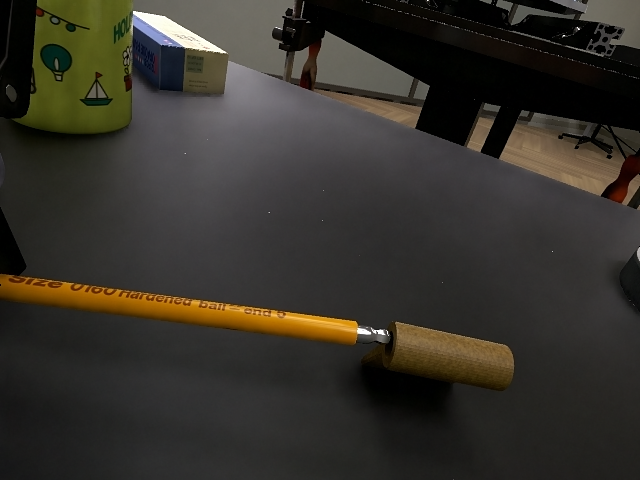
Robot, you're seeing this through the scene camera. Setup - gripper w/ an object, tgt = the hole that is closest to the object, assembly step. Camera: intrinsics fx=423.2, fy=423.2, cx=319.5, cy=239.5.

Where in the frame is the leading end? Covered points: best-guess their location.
[388, 337]
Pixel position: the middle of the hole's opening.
[389, 344]
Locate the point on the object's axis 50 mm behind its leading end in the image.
[234, 317]
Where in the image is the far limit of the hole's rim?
[385, 343]
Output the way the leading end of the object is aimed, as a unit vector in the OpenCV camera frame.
[0.98, 0.15, 0.09]
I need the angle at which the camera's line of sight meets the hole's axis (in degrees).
74 deg
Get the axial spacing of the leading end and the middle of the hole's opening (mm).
1.0 mm
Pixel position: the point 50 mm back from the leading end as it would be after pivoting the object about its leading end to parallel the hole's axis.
[236, 306]
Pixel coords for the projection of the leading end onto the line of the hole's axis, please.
[386, 343]
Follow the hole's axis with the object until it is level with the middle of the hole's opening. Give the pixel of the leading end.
[392, 338]
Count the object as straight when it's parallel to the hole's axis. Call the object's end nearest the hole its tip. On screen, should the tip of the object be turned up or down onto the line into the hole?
down
